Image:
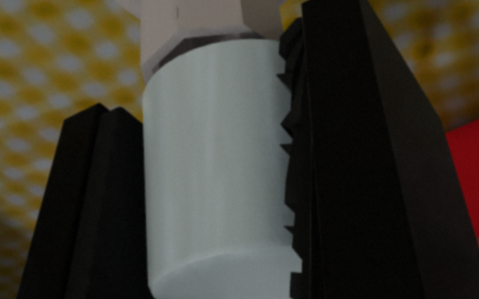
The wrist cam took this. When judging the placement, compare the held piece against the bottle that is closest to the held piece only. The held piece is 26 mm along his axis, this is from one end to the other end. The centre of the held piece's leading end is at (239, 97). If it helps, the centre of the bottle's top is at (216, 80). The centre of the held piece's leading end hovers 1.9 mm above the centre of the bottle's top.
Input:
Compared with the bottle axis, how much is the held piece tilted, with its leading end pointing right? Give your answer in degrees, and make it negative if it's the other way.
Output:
0
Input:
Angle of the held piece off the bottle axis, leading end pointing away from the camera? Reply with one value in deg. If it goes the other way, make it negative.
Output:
-8
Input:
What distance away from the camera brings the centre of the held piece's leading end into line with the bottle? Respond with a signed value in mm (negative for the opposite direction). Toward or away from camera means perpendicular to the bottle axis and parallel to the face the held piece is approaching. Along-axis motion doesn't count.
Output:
-1.8
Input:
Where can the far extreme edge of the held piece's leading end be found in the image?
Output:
(242, 142)
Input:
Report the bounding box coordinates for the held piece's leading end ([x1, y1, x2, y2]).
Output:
[143, 36, 333, 143]
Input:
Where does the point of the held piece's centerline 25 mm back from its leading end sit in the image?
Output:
(261, 278)
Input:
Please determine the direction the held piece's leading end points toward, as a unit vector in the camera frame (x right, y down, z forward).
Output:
[-0.12, -0.87, 0.48]
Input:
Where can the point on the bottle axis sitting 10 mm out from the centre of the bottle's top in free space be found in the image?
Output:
(222, 139)
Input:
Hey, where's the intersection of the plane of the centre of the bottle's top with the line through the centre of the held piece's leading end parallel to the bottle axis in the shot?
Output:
(238, 86)
